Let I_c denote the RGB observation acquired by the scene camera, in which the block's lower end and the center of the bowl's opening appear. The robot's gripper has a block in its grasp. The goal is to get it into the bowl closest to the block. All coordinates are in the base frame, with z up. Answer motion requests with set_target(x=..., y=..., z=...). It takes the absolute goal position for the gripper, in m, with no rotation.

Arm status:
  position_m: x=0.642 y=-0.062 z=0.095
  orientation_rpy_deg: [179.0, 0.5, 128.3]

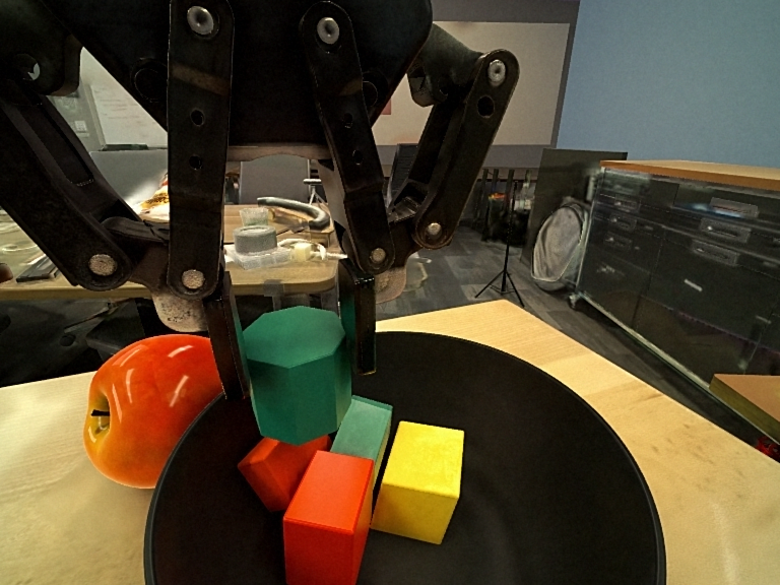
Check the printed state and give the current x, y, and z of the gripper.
x=0.642 y=-0.062 z=0.095

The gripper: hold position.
set_target(x=0.642, y=-0.062, z=0.095)

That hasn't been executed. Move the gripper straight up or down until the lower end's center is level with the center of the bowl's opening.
set_target(x=0.642, y=-0.062, z=0.091)
